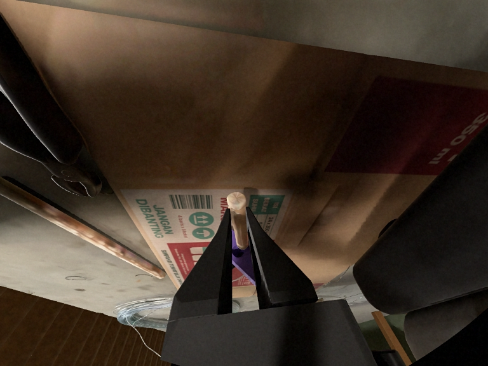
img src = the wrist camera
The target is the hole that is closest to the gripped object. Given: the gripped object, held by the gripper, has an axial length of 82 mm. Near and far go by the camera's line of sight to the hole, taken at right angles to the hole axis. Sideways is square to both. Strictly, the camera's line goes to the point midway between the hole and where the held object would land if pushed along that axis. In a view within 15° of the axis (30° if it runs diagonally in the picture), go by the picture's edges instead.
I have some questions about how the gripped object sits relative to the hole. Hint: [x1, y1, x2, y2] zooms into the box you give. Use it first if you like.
[200, 180, 300, 280]
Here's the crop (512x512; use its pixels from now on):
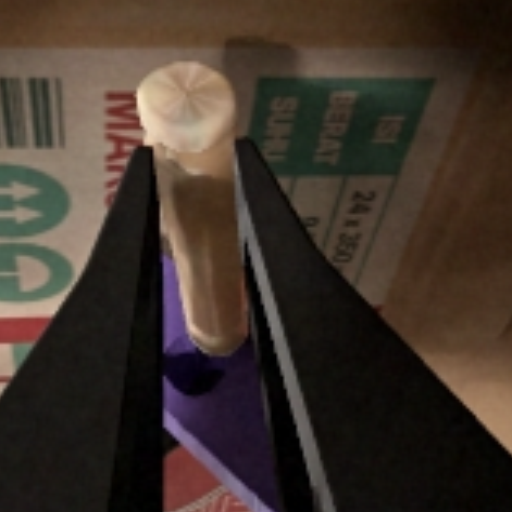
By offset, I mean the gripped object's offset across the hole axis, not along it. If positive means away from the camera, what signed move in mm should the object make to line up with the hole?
-4.0 mm
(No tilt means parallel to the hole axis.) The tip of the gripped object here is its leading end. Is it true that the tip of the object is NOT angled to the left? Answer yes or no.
no
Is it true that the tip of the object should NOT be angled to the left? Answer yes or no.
yes
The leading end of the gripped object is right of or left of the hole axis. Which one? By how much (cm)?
0.84 cm right
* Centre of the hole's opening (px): [194, 362]
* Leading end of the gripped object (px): [217, 326]
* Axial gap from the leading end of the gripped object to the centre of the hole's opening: 0.15 cm
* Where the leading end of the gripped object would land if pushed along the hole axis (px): [218, 329]
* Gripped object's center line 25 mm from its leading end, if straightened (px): [193, 273]
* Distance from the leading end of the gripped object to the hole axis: 0.93 cm
